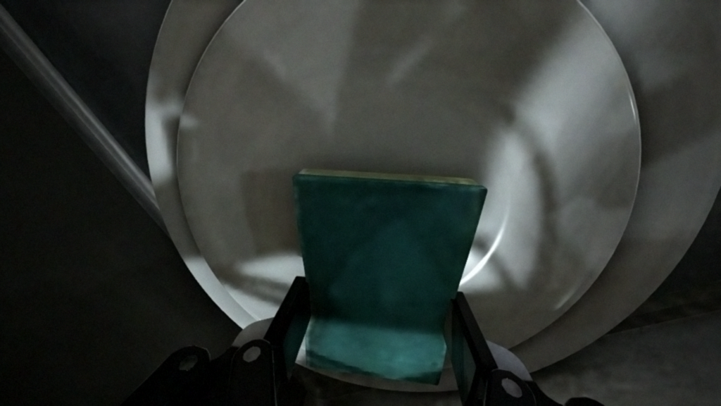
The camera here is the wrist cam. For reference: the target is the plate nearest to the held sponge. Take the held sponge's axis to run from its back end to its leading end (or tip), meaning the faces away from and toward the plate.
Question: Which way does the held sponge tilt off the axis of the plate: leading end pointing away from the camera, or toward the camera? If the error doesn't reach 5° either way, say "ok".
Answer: ok
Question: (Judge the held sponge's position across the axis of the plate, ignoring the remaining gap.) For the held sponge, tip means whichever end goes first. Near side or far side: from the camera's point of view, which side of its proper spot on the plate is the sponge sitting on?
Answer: Far side
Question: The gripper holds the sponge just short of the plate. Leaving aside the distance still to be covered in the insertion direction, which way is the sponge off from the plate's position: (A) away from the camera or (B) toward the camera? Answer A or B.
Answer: A
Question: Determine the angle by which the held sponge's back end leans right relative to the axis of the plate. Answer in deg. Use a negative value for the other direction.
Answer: +1.4
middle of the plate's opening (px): (381, 226)
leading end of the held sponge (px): (377, 279)
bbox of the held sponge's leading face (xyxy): [301, 168, 475, 360]
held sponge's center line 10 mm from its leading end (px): (377, 292)
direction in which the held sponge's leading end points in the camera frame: [0.09, -0.37, 0.92]
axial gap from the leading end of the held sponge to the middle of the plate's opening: 3.5 mm
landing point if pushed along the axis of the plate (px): (377, 274)
